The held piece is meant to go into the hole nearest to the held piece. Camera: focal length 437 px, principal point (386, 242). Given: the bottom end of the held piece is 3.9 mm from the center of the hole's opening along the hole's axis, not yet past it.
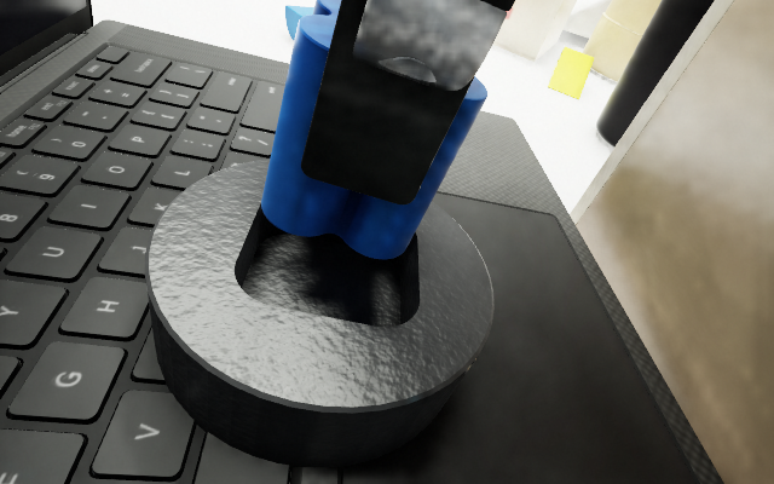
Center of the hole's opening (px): (336, 249)
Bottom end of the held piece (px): (341, 200)
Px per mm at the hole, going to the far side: 2.9
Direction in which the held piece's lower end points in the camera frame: [-0.33, 0.70, 0.63]
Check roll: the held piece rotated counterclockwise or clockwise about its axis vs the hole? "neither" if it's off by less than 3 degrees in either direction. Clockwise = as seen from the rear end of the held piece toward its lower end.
neither
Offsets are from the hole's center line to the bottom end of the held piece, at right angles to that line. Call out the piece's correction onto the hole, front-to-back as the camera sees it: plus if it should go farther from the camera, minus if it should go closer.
-14.2 mm
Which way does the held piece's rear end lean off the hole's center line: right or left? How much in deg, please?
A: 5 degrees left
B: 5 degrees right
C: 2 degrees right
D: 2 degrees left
B
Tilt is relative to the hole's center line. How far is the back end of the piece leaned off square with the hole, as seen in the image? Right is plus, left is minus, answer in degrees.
5°
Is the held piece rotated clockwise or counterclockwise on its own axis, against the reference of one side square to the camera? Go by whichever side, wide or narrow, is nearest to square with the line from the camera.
Counterclockwise
